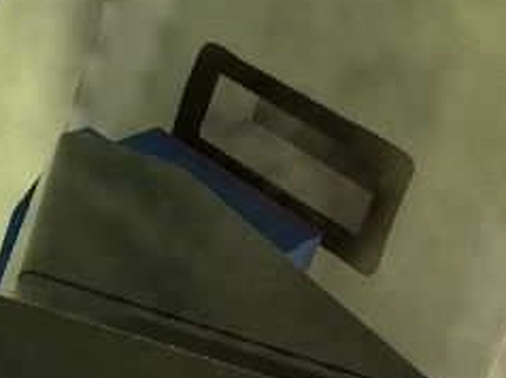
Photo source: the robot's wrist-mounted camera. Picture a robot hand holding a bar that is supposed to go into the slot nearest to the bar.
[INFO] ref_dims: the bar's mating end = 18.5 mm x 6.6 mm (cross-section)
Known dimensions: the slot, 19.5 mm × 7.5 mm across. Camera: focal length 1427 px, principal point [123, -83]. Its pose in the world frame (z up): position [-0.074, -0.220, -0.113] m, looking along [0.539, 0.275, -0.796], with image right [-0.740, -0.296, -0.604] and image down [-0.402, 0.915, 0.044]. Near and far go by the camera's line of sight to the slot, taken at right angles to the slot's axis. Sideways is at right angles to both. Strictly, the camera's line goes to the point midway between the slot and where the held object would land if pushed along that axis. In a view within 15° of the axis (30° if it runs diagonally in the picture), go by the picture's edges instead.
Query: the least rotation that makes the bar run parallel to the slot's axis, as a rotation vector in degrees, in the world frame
[1, 2, 0]
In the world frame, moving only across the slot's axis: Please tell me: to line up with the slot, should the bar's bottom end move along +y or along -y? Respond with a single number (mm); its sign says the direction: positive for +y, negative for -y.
-3.7
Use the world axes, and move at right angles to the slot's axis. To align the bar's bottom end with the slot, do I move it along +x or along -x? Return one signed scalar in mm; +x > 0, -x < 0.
0.5
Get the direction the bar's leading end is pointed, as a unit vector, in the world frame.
[0.04, -0.03, -1.00]
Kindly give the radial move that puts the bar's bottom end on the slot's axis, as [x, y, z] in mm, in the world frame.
[0.5, -3.7, 0.0]
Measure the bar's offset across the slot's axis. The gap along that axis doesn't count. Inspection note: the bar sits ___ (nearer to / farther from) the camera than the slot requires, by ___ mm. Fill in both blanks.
Farther from, 2.3 mm
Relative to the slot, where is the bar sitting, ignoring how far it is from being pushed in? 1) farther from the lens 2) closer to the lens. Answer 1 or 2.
1
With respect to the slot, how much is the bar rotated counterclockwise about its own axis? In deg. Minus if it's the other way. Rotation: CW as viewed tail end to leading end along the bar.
-1
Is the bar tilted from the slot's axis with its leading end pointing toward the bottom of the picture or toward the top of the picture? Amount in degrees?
up, 3 degrees
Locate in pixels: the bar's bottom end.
[225, 208]
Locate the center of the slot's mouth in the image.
[284, 153]
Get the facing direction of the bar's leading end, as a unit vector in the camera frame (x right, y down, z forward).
[0.58, -0.08, 0.81]
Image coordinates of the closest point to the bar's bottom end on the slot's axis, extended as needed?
[234, 169]
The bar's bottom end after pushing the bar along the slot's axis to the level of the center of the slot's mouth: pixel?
[275, 189]
